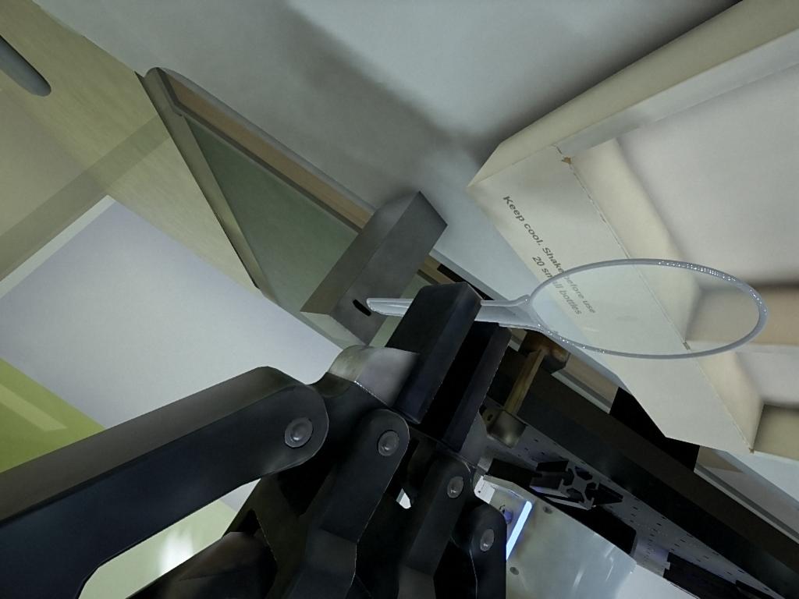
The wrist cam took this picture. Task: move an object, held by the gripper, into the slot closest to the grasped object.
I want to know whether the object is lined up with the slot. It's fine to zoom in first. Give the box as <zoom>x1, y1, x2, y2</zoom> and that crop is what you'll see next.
<zoom>330, 250, 440, 360</zoom>
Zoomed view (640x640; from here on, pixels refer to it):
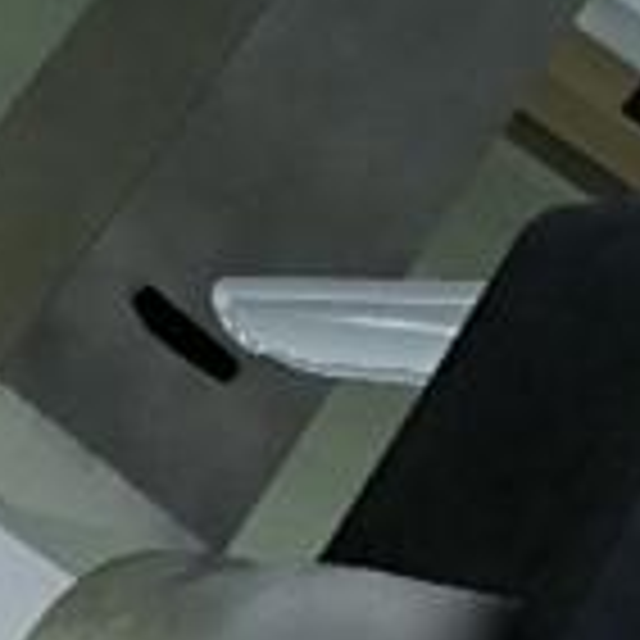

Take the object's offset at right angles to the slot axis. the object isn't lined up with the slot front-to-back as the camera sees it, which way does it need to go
back, away from the camera
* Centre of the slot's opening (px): (184, 337)
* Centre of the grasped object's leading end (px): (239, 328)
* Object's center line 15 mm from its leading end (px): (347, 333)
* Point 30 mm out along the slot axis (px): (387, 349)
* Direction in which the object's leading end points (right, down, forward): [-0.56, 0.00, 0.83]
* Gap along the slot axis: 14 mm
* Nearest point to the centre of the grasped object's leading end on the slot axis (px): (269, 342)
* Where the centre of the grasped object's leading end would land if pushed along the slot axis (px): (155, 324)
